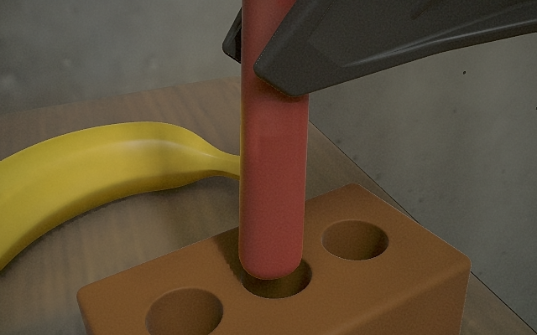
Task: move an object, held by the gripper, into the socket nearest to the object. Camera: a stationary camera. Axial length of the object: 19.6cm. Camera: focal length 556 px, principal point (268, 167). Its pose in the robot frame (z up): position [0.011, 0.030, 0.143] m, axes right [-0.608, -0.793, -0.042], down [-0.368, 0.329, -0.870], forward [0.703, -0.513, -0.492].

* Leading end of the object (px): (269, 270)
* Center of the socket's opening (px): (275, 273)
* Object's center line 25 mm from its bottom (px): (269, 191)
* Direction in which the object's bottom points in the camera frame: [0.00, 0.89, 0.45]
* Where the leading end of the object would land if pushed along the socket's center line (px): (270, 277)
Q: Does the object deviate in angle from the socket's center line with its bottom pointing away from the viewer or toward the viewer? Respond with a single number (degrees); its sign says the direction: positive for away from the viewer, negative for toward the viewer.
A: -3
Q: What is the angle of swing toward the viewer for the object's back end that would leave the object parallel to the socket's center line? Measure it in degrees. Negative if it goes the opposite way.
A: 3
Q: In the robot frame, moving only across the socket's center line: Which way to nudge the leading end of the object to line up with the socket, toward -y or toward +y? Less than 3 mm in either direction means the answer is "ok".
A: ok
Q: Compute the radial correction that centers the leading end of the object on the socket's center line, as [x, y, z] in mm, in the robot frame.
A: [0.1, -2.1, 0.0]
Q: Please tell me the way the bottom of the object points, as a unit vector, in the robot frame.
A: [-0.01, 0.06, -1.00]
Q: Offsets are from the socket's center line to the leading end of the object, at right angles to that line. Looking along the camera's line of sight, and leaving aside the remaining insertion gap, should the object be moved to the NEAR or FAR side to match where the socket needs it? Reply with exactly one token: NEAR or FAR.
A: FAR
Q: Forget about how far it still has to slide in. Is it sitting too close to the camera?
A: Yes
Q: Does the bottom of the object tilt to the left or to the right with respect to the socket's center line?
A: Left
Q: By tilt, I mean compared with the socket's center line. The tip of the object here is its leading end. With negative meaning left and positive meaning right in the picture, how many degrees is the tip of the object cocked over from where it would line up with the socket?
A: -2°
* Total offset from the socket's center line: 2.1 mm
